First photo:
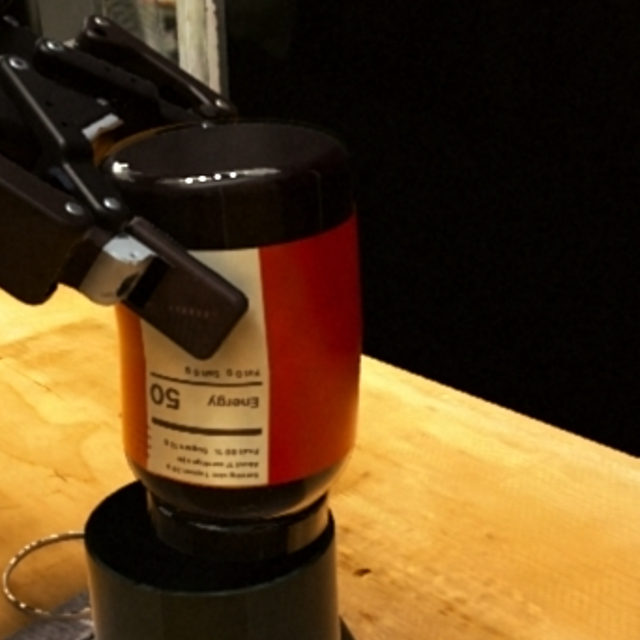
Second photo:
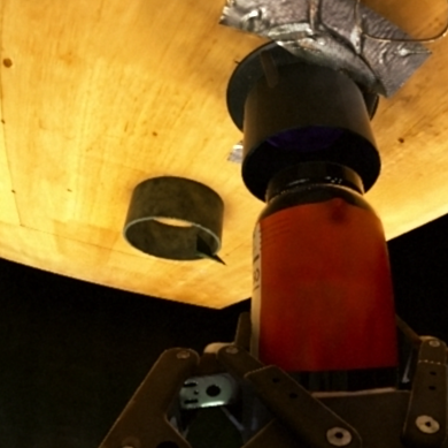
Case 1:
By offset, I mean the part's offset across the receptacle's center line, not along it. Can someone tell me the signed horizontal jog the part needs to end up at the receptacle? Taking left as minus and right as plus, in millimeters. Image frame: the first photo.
-9.8 mm
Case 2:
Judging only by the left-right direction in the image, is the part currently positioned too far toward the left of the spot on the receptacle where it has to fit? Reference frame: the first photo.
No
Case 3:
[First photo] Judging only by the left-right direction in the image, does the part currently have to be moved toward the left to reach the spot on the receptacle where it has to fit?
Yes
